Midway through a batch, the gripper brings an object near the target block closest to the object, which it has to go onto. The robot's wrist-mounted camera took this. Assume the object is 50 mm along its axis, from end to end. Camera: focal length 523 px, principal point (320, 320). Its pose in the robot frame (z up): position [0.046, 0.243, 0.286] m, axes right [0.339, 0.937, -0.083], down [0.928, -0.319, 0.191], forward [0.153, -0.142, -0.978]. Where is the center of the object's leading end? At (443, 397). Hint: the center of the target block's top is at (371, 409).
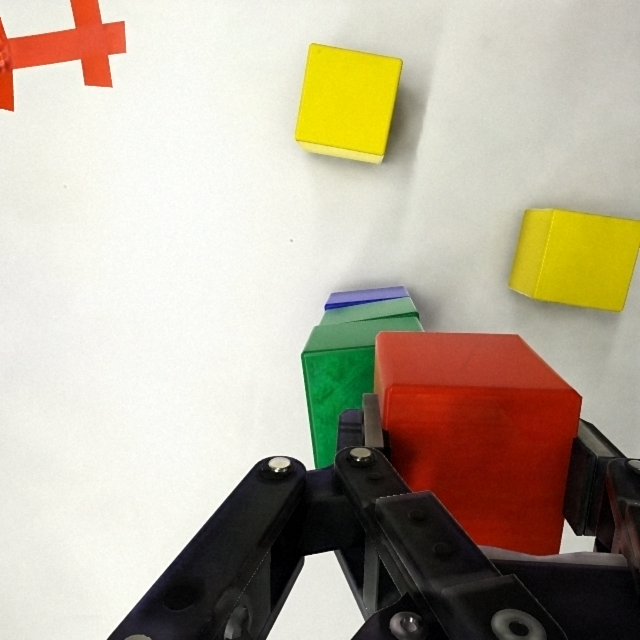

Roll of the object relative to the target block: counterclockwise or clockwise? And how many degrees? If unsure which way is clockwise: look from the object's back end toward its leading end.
7° clockwise
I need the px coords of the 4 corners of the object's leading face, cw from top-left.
(375, 329), (522, 333), (507, 462), (370, 457)
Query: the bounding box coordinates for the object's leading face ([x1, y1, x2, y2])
[370, 329, 522, 462]
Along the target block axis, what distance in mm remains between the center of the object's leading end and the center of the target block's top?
9.7 mm
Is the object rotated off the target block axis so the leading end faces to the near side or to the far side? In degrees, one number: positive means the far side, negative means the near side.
-5
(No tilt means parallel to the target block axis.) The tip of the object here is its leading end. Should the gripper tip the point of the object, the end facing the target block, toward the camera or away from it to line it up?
Away from it
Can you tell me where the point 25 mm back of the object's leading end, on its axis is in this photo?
(457, 430)
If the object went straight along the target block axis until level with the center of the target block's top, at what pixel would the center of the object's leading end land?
(439, 389)
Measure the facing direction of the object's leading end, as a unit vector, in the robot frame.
[-0.08, 0.00, -1.00]
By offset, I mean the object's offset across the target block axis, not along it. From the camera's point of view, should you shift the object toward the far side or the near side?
The far side
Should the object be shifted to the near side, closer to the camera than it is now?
No
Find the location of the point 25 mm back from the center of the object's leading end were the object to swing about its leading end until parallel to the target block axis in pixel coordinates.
(455, 425)
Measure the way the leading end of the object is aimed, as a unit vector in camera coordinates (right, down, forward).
[0.06, -0.26, 0.96]
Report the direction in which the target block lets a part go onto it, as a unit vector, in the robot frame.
[0.00, 0.00, -1.00]
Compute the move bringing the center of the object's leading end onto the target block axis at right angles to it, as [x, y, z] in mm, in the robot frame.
[-0.3, -26.8, 0.0]
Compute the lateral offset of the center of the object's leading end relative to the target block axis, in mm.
26.8
